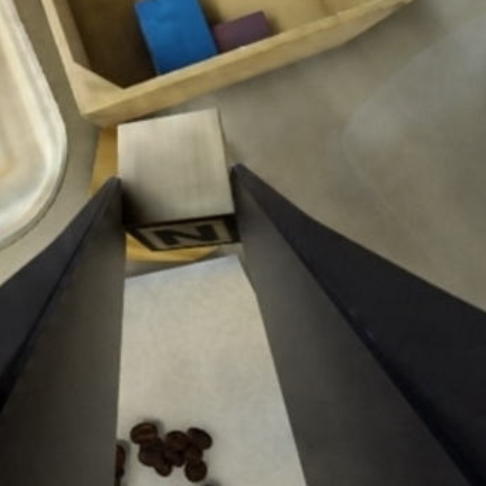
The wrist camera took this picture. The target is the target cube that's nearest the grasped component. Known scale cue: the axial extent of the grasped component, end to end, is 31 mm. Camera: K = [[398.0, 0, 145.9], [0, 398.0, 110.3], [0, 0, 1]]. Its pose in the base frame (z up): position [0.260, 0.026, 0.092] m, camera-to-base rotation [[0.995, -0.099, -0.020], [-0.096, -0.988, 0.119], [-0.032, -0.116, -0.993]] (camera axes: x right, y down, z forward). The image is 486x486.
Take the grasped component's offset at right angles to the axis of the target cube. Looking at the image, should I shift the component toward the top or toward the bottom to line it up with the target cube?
Shift it toward the bottom of the image.

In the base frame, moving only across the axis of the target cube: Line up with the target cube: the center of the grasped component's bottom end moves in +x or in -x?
+x

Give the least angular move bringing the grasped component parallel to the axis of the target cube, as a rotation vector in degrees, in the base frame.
[25, 12, 0]

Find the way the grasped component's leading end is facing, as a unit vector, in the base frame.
[0.20, -0.42, -0.88]

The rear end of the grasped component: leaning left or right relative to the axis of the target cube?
Left

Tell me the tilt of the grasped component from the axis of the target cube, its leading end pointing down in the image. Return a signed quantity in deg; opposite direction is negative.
24

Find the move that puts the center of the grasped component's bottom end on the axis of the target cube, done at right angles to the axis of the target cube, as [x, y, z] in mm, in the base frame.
[1.3, -7.9, 0.0]

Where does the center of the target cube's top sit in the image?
x=190, y=211

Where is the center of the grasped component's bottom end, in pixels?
x=192, y=201

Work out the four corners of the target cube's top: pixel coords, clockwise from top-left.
x=151, y=178, x=222, y=172, x=231, y=245, x=158, y=252

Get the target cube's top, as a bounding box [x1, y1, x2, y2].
[151, 172, 231, 252]

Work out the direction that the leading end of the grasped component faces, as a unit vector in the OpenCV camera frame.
[0.27, 0.50, 0.82]

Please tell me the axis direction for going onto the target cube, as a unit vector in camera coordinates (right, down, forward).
[0.03, 0.12, 0.99]

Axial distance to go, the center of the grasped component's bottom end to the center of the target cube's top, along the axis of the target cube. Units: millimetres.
Hard to tell when looking along the axis: roughly 19 to 37 mm. A look from the side would settle it.

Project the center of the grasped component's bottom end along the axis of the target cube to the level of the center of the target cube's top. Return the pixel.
x=185, y=192

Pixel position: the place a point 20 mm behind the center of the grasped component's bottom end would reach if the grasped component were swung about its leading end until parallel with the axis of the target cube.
x=198, y=209
